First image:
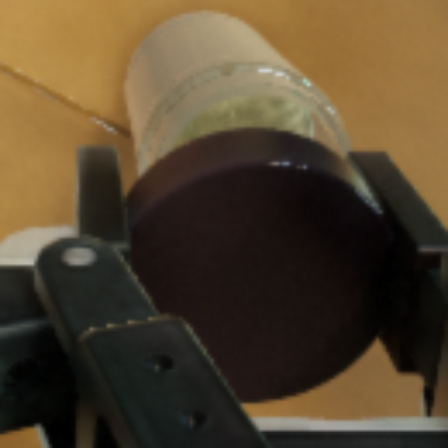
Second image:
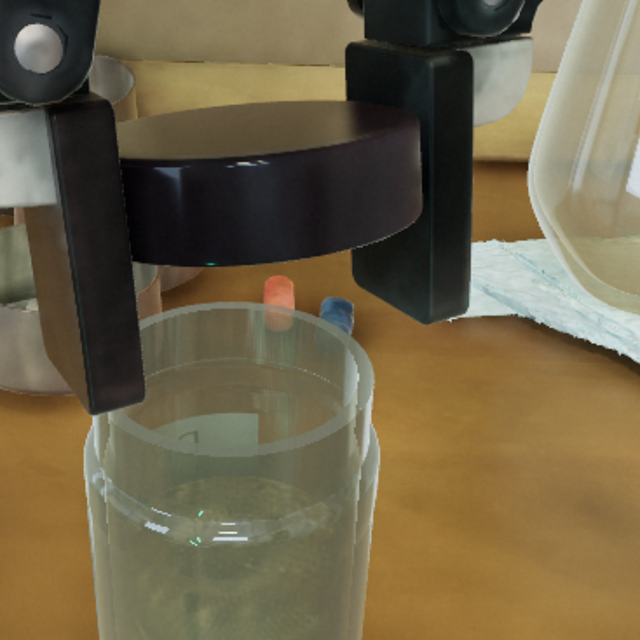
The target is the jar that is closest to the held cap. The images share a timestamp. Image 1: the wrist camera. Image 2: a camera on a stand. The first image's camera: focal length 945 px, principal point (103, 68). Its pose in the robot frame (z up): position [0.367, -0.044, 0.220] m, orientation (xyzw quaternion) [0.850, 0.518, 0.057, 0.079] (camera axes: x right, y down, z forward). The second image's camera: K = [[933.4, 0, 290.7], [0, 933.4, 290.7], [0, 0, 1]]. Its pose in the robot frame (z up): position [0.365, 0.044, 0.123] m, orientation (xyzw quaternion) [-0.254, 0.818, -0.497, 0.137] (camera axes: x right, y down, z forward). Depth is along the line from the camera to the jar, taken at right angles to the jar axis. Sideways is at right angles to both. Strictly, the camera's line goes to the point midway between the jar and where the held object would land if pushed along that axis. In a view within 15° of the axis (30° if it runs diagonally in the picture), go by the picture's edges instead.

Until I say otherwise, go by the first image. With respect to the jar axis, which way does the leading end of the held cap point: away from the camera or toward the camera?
toward

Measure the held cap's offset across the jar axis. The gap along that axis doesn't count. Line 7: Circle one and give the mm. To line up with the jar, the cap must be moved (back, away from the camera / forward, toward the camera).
Forward, toward the camera, 1 mm

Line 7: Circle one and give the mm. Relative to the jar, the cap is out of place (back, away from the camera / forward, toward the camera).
Back, away from the camera, 1 mm
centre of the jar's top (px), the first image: (255, 185)
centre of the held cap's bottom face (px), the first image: (243, 248)
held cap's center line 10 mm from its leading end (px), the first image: (254, 283)
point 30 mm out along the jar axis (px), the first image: (288, 247)
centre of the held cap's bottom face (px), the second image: (254, 216)
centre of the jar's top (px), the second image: (233, 368)
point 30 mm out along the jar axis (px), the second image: (232, 160)
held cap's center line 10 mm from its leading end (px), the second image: (247, 141)
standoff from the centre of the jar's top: 20 mm
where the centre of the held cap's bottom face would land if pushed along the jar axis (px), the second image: (253, 346)
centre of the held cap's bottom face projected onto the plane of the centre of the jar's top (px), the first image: (226, 206)

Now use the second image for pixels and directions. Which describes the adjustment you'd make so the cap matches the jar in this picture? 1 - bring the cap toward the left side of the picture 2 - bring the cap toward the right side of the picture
1

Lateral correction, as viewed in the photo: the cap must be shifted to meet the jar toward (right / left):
Left
